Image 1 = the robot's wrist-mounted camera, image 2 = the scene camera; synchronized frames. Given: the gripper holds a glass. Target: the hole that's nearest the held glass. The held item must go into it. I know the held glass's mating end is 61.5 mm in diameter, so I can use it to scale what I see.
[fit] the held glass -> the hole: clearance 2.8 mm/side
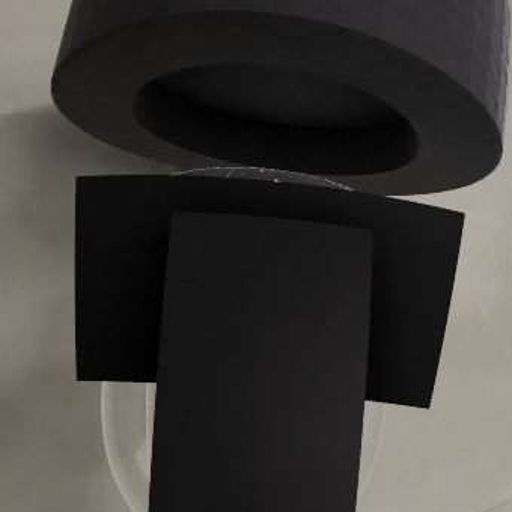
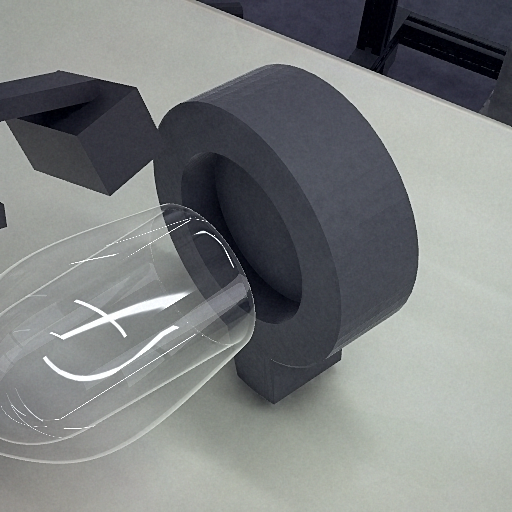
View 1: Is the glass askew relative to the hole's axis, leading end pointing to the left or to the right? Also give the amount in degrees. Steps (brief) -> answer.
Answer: Leading end at (259,203)
10 mm back along its center line: (256,241)
If it were straight, that would be at (252,240)
The difference has a component of 3.4 px to the right
At about 4.19 px/mm, that's 3.4 / 4.19 = 0.8 mm
Its rear end leans asin(0.8 / 10) = 5° that way, so its leading end points to the left
Answer: left, 5°
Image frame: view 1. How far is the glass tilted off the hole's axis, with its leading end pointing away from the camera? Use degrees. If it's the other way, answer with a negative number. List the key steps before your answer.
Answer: If it were straight, the glass would be seen about 75° from end-on
It's seen about 74° from end-on
Its rear end leans 75 - 74 = 1° nearer to the camera, so its leading end points further from the camera
Answer: +1
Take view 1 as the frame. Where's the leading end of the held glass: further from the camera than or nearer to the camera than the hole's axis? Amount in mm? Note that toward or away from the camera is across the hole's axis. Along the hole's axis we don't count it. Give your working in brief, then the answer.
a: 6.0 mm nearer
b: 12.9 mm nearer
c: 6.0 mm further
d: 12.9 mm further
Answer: View 1: leading end at (259,203), hole at (274,128)
View 2: leading end at (200,277), hole at (238,239)
Let g be the gap along the axis, d the offset away from view 1's camera, and s the offset to the right in view 1
s ≈ -0.7 mm
In view 1 it looks 19.4 mm out along the axis: 0.93 g + 0.38 d = 19.4
In view 2 it looks 4.8 mm across the axis (down is positive): 0.86 d + 0.52 s = 4.8
Solving: g = 18.4 mm, d = 6.0 mm
Answer: c
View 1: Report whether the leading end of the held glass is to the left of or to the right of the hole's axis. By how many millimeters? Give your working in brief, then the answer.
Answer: Leading end at (259,203), hole at (274,128)
Gap along the axis ≈ 18.5 mm
Pushed straight in, it lands at (270,136)
Its miss has a component of 3.1 px to the left
Scale that way ≈ 4.23 px/mm
Offset = 3.1 / 4.23 = 0.7 mm
Answer: left, 0.7 mm
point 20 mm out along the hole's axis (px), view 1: (262,203)
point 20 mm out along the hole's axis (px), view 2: (193,264)
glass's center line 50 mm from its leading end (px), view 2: (84,346)
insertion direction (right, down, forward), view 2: [0.76, -0.44, 0.48]
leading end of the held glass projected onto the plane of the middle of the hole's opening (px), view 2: (240,254)
